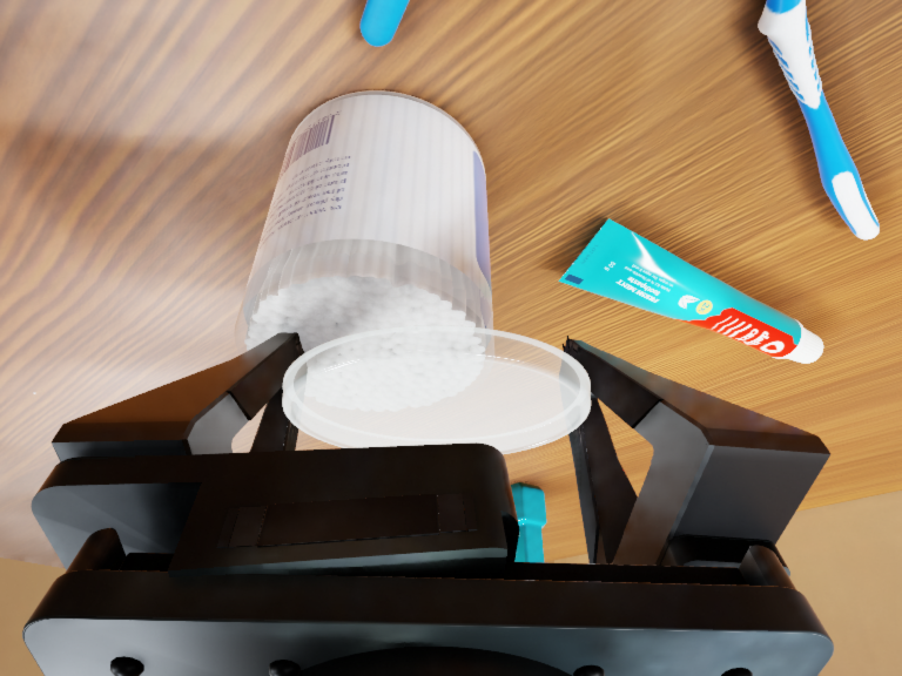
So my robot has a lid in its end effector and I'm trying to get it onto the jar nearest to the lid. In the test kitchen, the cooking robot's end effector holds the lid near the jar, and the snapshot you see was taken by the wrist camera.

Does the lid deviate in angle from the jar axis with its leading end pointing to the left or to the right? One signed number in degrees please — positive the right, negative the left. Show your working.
Leading end at [437, 396]
10 mm back along its center line: [437, 432]
If it were straight, that would be at [436, 430]
The difference has a component of 0.9 px to the right
At about 3.82 px/mm, that's 0.9 / 3.82 = 0.2 mm
Its rear end leans asin(0.2 / 10) = 1° that way, so its leading end points to the left
Answer: -1
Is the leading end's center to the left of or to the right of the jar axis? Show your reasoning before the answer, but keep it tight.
Leading end at [437, 396], jar at [367, 356]
Gap along the axis ≈ 16.9 mm
Pushed straight on, it lands at [438, 345]
Its miss has a component of 70.3 px to the right
Scale that way ≈ 3.43 px/mm
Offset = 70.3 / 3.43 = 20.5 mm
Answer: Right
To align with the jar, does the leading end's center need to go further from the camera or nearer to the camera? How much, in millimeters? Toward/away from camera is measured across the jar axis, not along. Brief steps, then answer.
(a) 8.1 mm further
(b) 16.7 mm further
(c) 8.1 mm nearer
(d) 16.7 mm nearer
Leading end at [437, 396], jar at [367, 356]
Gap along the axis ≈ 16.9 mm
Pushed straight on, it lands at [438, 345]
Its miss has a component of 15.6 px nearer to the camera
Scale that way ≈ 1.93 px/mm
Offset = 15.6 / 1.93 = 8.1 mm
Answer: a
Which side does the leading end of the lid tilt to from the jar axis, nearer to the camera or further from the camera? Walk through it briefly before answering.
If it were straight, the lid would be seen about 60° from end-on
It's seen about 68° from end-on
Its rear end leans 68 - 60 = 8° further from the camera, so its leading end points nearer to the camera
Answer: Nearer
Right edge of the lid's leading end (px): [582, 402]
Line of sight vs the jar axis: 57 deg
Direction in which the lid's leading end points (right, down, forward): [0.00, -0.89, 0.46]
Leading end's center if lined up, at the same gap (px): [361, 406]
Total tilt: 8 deg
